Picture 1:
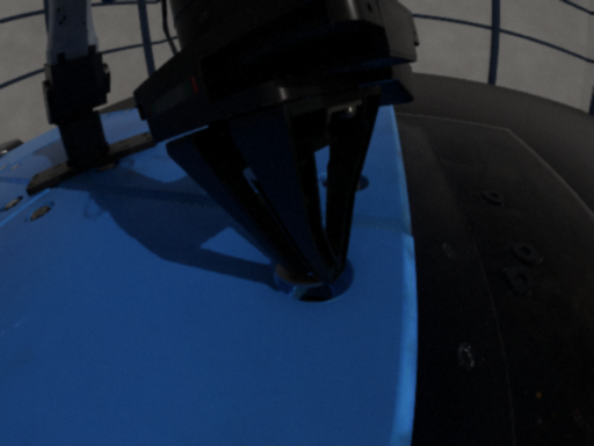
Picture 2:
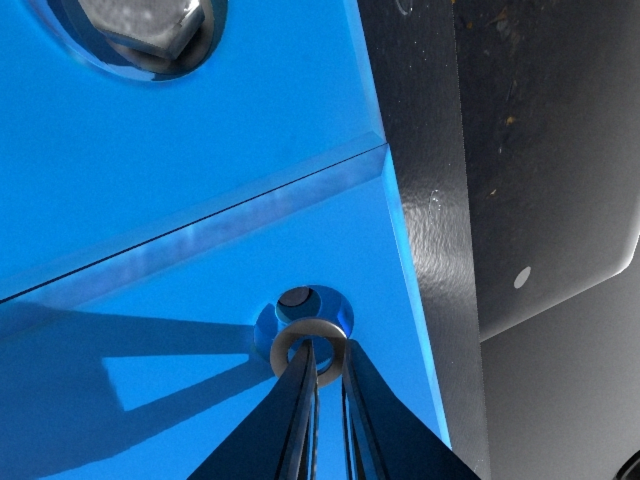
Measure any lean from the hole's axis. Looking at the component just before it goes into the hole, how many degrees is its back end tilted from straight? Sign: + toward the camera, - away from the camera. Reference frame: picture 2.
+10°

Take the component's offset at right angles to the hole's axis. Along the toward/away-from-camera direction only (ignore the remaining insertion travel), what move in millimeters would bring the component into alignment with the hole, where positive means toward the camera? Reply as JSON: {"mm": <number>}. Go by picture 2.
{"mm": 5.6}

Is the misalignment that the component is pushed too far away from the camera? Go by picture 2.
Yes

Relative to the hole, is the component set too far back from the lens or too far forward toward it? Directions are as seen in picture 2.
Too far back from the lens, 5.6 mm.

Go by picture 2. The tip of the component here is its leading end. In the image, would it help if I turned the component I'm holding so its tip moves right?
No

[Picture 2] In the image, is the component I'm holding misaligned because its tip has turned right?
Yes

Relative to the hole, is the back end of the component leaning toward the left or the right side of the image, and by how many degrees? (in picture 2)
Toward the left side, 6 degrees
